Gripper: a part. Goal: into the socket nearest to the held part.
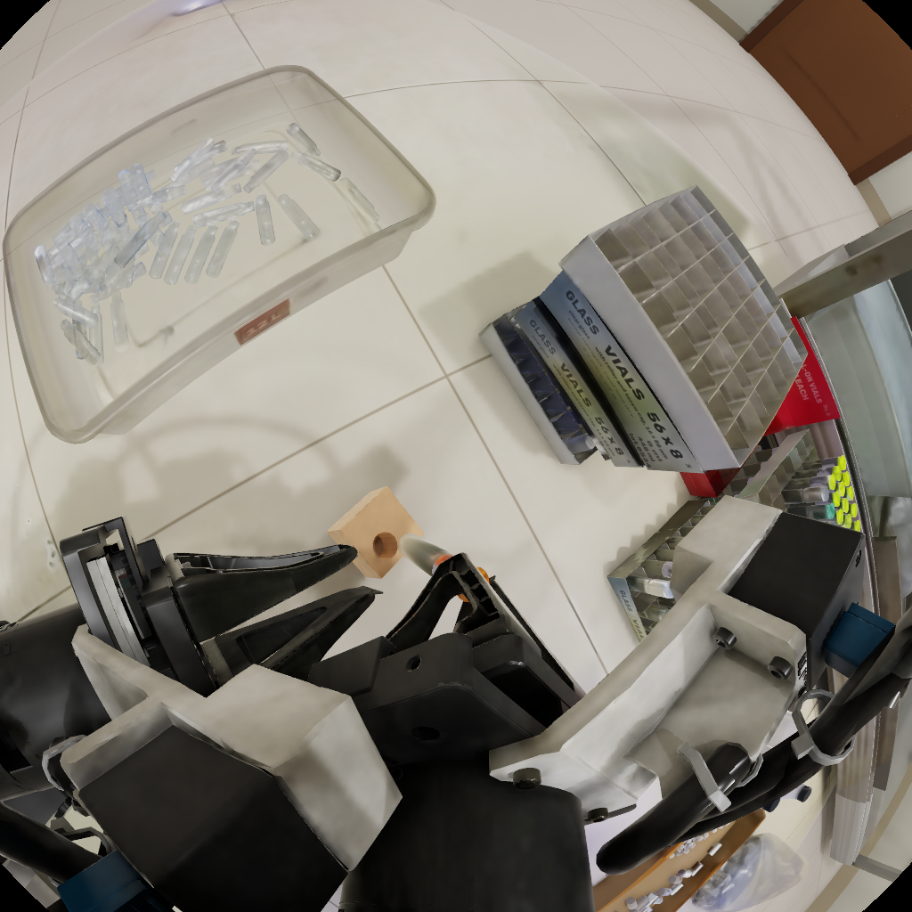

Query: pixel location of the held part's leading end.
(408, 544)
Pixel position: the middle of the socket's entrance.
(385, 545)
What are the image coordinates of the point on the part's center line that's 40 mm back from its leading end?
(435, 561)
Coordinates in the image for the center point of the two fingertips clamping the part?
(469, 574)
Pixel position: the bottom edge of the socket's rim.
(386, 559)
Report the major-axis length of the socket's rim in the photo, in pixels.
27 px
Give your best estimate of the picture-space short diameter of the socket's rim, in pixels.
25 px
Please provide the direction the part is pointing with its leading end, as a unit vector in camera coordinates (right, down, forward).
[-0.43, -0.02, 0.90]
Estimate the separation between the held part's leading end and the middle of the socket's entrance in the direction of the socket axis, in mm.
32.3 mm
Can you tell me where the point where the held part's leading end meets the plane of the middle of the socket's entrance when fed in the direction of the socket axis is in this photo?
(385, 546)
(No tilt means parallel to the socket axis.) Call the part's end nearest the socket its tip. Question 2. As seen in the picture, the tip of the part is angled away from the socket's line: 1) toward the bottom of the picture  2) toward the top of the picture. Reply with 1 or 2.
2
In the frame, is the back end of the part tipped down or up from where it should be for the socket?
down
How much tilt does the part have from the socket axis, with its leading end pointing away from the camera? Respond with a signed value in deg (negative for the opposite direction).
10
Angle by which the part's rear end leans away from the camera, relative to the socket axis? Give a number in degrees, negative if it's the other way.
-10
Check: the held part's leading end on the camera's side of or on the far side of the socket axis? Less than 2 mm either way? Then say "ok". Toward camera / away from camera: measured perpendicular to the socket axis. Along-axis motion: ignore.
ok
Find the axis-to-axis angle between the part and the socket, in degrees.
17 deg
